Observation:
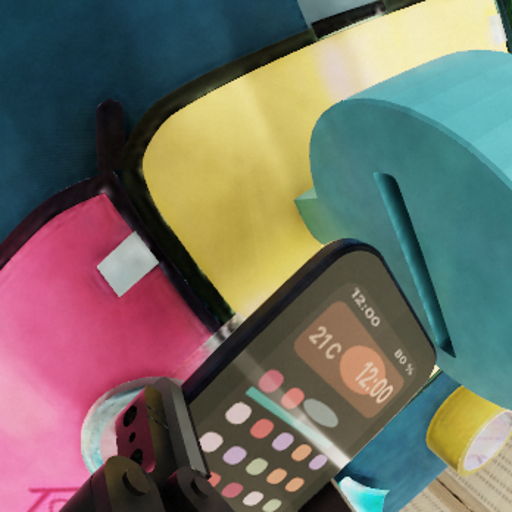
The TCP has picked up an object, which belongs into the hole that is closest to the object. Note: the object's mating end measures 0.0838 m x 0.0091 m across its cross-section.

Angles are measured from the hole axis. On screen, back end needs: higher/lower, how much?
Higher, 6°

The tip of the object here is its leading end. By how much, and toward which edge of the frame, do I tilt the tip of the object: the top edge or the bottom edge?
6° toward the bottom edge

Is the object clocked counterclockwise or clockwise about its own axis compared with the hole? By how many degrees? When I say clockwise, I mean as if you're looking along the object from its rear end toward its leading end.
Clockwise, 1°

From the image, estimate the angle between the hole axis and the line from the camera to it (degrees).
67°

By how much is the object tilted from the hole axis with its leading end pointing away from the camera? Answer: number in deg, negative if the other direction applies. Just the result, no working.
-4

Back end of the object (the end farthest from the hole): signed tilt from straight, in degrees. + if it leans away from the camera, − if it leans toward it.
4°

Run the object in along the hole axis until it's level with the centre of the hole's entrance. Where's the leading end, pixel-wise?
(418, 294)

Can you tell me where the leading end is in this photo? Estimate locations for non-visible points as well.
(407, 303)

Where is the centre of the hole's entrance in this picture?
(422, 280)

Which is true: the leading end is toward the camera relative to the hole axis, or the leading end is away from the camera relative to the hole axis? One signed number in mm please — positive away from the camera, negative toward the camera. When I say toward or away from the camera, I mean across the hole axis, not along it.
11.8
